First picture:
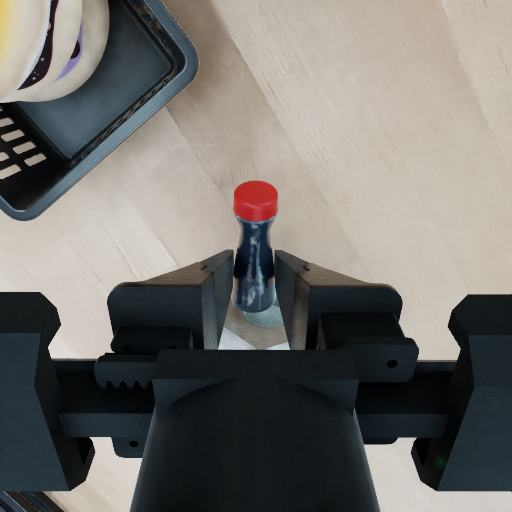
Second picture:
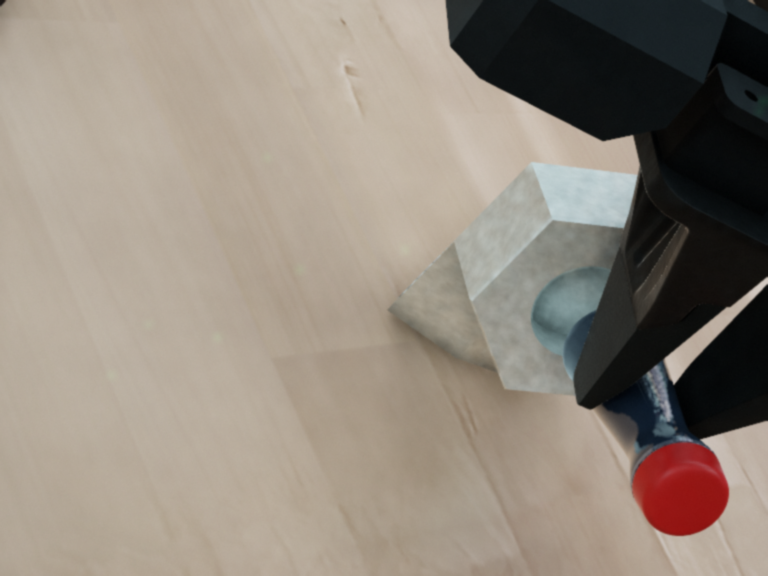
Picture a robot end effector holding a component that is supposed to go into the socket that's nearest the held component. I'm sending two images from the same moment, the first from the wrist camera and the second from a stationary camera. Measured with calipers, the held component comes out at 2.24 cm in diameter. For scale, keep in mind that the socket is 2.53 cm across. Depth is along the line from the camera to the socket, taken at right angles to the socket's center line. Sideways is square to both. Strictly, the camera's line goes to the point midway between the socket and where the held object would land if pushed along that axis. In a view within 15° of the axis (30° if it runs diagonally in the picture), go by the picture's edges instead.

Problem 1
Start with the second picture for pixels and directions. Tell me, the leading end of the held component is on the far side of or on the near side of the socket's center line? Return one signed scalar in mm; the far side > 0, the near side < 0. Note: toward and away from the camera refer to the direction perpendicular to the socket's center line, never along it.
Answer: +7
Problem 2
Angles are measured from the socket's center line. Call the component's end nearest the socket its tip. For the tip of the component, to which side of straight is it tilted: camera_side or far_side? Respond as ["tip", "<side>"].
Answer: ["tip", "far_side"]
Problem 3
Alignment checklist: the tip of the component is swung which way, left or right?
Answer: left
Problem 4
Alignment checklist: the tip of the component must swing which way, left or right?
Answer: right
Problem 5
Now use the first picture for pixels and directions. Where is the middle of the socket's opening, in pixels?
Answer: [267, 308]
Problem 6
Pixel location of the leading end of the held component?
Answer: [253, 296]
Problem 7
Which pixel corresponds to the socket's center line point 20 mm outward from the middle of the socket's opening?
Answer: [268, 278]
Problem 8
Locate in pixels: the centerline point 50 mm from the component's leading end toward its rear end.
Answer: [255, 217]
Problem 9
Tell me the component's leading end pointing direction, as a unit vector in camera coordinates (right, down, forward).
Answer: [-0.02, 0.72, 0.69]
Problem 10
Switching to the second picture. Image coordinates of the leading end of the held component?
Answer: [608, 347]
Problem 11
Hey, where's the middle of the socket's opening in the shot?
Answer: [584, 312]
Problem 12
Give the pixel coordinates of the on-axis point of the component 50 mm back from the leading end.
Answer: [669, 466]
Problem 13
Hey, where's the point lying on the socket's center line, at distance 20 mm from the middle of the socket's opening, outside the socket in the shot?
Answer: [602, 361]
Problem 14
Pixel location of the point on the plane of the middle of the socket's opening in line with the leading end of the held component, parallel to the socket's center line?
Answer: [603, 333]
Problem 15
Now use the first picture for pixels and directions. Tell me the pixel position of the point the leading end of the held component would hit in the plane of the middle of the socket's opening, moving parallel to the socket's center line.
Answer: [253, 304]
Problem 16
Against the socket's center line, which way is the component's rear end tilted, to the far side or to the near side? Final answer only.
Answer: near side
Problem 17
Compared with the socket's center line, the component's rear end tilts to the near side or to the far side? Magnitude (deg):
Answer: near side, 5 deg
